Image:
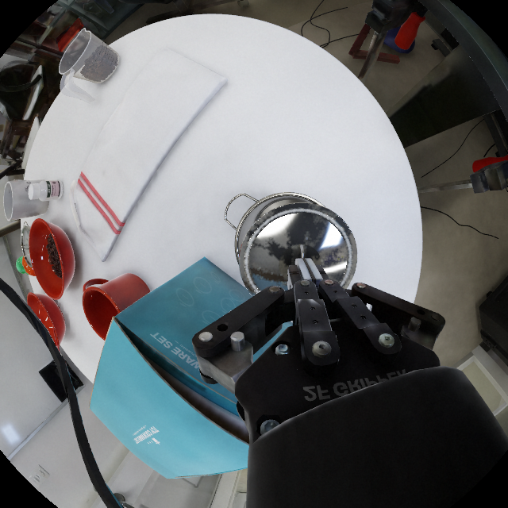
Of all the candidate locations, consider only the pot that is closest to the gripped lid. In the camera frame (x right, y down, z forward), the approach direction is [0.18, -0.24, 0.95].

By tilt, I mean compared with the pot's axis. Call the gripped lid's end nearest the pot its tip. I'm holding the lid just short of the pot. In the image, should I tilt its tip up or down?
Down
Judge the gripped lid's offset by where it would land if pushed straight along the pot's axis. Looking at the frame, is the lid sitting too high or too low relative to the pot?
Too low
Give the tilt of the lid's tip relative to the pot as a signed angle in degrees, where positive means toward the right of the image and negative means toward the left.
-6°
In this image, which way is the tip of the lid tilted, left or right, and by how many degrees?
Left, 6 degrees
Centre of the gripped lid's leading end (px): [299, 262]
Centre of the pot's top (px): [287, 247]
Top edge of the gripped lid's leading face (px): [302, 209]
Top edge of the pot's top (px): [289, 191]
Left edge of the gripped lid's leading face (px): [246, 262]
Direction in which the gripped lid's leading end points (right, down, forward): [0.06, -0.33, 0.94]
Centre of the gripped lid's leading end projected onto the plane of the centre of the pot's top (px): [299, 258]
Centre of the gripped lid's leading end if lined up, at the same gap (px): [287, 251]
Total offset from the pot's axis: 14.0 mm
